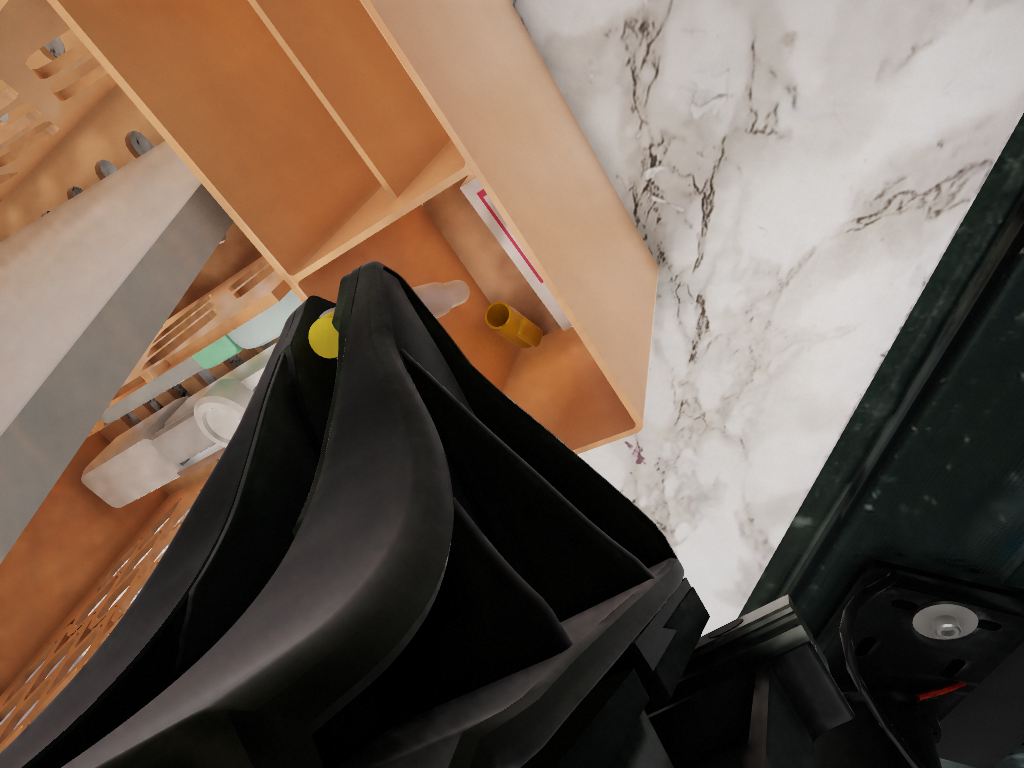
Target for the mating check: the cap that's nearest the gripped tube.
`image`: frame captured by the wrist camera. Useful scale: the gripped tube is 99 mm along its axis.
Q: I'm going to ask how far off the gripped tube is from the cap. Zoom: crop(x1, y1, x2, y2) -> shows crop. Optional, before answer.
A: crop(370, 210, 510, 350)
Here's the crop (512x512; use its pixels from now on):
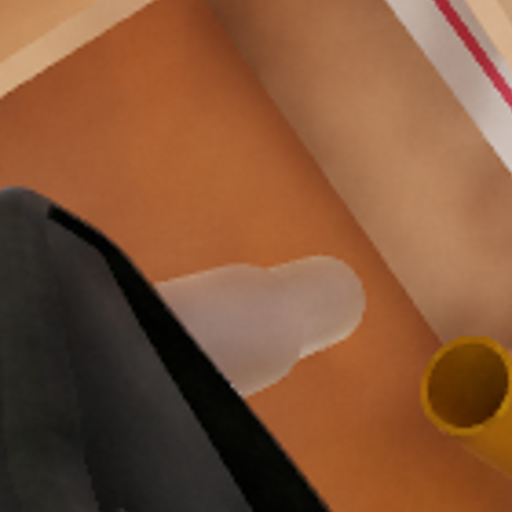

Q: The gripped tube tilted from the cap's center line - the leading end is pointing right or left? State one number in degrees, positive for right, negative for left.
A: -11

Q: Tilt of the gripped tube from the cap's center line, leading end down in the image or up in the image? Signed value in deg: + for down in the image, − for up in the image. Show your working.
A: Leading end at (321, 300)
30 mm back along its center line: (229, 332)
If it were straight, that would be at (146, 179)
The difference has a component of 150.4 px down in the image
At about 12.81 px/mm, that's 150.4 / 12.81 = 11.7 mm
Its rear end leans asin(11.7 / 30) = 23° that way, so its leading end points up in the image
Answer: -23

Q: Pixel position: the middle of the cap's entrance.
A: (467, 385)

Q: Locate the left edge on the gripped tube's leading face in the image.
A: (278, 306)

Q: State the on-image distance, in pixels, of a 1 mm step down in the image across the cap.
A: 10.2

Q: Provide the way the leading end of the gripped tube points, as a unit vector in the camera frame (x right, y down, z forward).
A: [0.15, -0.21, 0.97]

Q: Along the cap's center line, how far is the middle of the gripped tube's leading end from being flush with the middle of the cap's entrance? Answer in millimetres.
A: 25.1 mm

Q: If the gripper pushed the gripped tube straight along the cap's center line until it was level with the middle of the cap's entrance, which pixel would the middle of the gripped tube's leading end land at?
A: (436, 379)

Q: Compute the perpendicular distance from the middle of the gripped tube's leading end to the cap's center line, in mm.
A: 3.3 mm
